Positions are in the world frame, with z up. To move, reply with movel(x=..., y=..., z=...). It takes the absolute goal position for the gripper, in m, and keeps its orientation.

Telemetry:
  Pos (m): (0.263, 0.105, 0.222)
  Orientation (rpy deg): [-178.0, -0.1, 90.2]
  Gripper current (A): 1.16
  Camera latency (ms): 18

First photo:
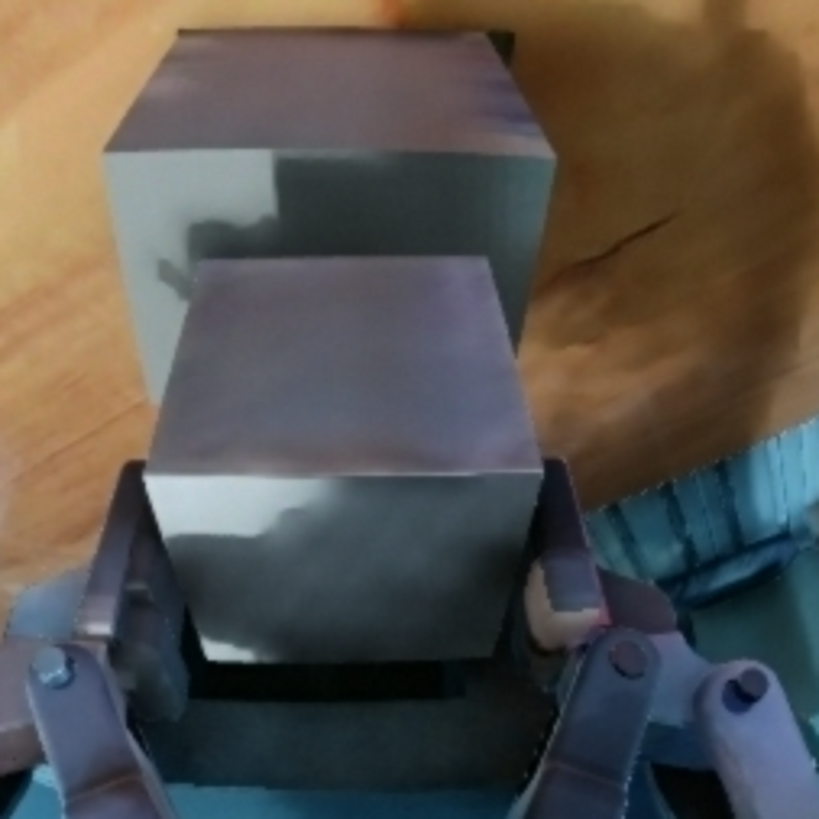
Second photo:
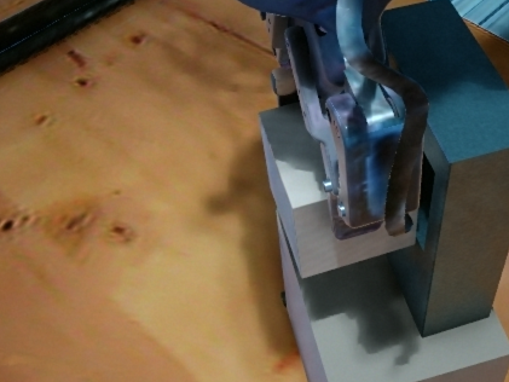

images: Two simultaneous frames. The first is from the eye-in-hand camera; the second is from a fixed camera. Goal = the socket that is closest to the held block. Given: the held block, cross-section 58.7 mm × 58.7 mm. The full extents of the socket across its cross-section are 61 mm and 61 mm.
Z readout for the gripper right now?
0.222 m
